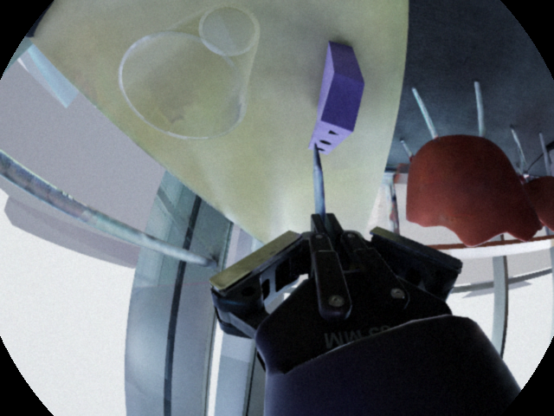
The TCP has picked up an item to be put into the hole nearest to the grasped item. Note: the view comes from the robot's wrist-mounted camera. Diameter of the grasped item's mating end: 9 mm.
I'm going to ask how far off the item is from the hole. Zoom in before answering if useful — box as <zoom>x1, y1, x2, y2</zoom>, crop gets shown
<zoom>280, 110, 380, 210</zoom>
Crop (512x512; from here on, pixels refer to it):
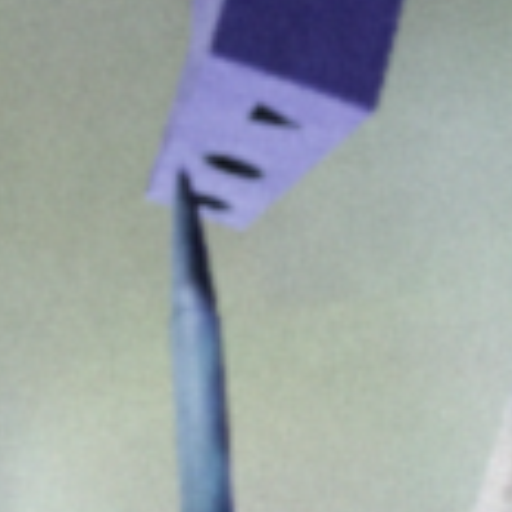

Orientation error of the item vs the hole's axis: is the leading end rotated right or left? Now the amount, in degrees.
19° left

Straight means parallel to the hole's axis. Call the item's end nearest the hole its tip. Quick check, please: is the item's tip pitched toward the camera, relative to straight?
No

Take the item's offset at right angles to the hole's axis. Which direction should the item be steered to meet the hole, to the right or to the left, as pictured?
It should be steered to the right.
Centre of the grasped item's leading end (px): [181, 164]
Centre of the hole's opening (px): [233, 166]
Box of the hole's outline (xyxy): [203, 154, 262, 178]
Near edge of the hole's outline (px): [236, 159]
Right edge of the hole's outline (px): [262, 176]
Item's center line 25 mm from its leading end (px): [191, 290]
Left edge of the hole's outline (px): [203, 157]
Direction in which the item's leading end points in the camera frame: [-0.01, -0.98, 0.21]
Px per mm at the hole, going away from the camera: 1.4
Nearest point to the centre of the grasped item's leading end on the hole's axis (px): [229, 180]
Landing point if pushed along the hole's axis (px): [185, 150]
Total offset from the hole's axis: 9.2 mm
